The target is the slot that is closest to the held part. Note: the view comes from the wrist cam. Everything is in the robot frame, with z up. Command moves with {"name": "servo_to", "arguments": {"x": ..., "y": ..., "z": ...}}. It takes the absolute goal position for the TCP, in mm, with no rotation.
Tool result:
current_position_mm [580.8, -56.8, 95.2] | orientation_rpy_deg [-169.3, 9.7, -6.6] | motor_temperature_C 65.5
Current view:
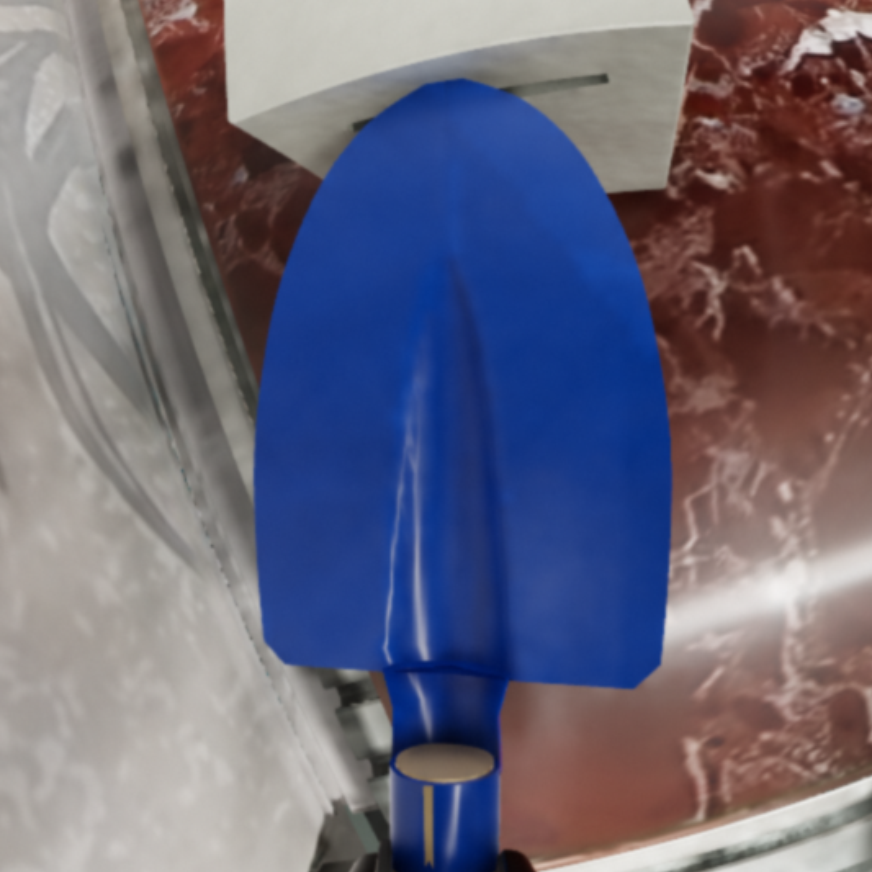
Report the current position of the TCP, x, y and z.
[580.8, -56.8, 95.2]
